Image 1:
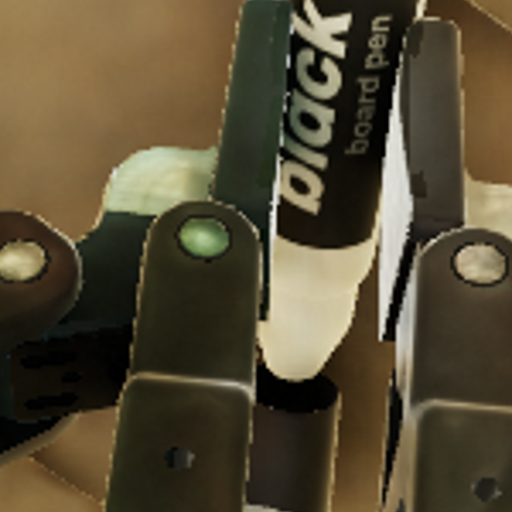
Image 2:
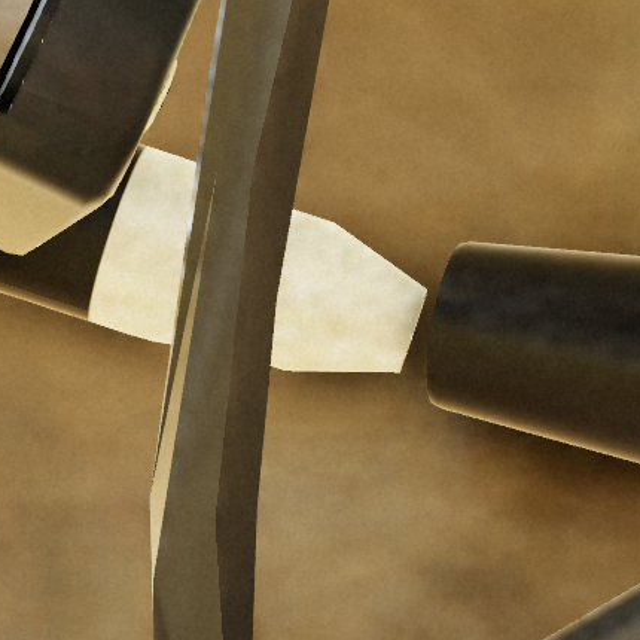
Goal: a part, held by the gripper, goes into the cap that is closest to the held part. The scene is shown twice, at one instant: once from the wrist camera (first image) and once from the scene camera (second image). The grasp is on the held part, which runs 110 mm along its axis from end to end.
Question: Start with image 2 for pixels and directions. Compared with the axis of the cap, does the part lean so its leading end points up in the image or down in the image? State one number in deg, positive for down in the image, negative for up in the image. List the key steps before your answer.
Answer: Leading end at (413, 331)
30 mm back along its center line: (104, 229)
If it were straight, that would be at (106, 275)
The difference has a component of 44.9 px up in the image
At about 10.6 px/mm, that's 44.9 / 10.6 = 4.2 mm
Its back end leans asin(4.2 / 30) = 8° that way, so its leading end points down in the image
Answer: 8
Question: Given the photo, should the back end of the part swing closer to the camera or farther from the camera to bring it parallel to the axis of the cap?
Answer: farther
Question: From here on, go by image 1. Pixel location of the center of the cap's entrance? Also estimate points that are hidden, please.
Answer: (288, 389)
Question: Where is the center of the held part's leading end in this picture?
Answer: (292, 362)
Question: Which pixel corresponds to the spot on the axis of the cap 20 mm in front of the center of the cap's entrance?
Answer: (309, 270)
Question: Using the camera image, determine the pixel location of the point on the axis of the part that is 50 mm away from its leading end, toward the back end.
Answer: (340, 81)
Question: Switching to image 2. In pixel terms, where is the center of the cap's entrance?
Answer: (451, 324)
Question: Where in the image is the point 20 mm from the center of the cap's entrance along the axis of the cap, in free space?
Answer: (240, 286)
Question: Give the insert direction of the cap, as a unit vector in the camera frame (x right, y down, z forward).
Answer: [0.92, 0.17, -0.36]
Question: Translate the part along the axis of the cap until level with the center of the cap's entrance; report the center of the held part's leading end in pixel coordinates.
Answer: (452, 338)
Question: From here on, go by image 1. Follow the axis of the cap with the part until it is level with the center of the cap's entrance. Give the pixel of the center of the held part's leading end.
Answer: (289, 382)
